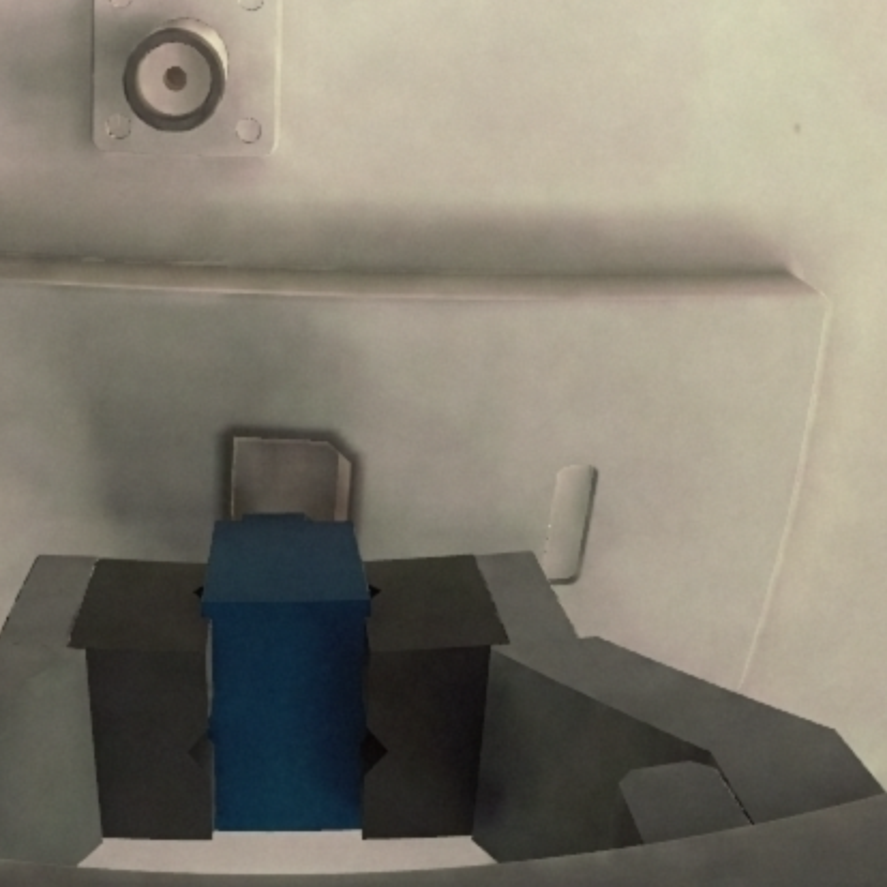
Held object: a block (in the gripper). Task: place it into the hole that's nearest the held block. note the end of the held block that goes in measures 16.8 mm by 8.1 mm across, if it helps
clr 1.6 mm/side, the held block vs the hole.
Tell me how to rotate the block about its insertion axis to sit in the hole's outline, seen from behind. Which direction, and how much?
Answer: Clockwise, 3.0 degrees
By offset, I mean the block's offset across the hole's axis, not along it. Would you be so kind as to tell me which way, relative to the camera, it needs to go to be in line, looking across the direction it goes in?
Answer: Toward the camera
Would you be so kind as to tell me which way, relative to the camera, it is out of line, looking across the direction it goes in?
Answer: Away from the camera
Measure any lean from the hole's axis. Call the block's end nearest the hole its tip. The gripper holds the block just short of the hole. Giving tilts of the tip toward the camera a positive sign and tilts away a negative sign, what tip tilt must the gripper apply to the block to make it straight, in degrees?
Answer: +10.2°
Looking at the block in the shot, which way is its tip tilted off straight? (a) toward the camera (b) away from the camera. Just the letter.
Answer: b
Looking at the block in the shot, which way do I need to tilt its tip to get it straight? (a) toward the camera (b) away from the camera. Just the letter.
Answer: a
